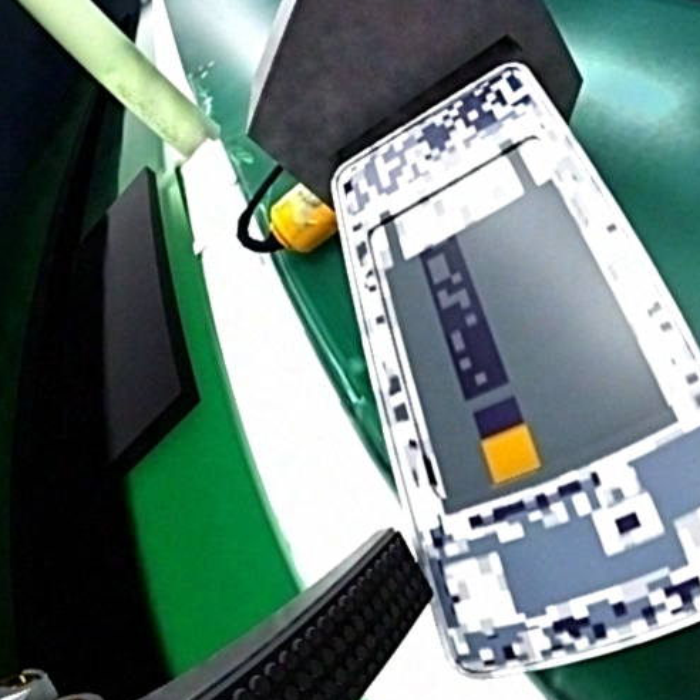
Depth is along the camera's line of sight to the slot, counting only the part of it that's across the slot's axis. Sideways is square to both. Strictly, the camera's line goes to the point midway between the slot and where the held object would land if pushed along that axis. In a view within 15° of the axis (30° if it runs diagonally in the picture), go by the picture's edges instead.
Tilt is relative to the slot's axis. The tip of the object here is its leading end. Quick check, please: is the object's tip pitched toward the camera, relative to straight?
Yes

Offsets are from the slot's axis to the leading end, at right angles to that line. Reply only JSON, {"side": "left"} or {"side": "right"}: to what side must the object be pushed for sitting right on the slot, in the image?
{"side": "right"}

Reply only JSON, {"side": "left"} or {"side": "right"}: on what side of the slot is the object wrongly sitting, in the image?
{"side": "left"}

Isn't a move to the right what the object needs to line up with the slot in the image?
Yes
